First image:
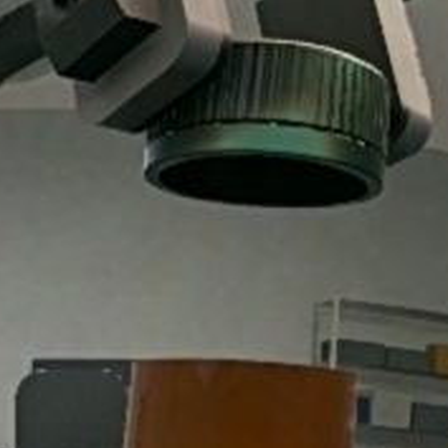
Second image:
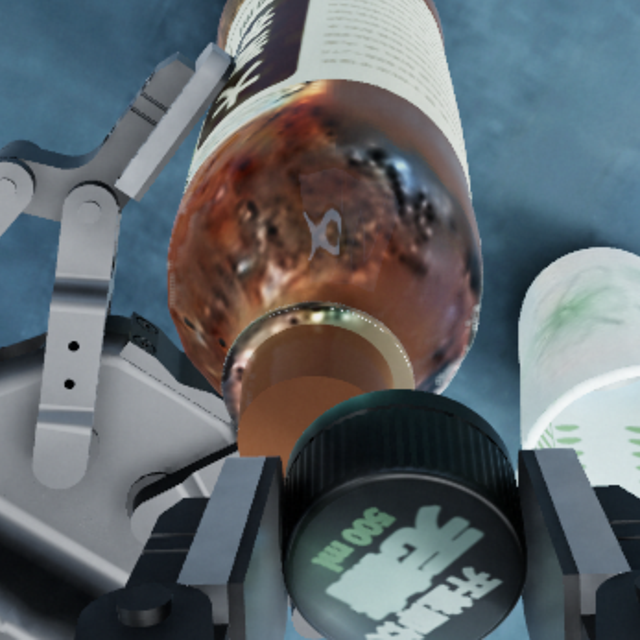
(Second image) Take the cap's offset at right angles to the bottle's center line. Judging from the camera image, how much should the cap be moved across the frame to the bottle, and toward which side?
12.6 mm toward the left
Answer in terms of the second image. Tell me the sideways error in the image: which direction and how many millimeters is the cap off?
Right, 12.6 mm
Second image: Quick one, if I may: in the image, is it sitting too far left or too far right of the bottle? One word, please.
right
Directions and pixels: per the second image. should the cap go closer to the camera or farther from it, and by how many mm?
farther from the camera, 14.7 mm
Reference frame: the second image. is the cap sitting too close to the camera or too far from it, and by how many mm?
too close to the camera, 14.7 mm
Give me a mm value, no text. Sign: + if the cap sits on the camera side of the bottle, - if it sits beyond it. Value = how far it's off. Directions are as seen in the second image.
14.7
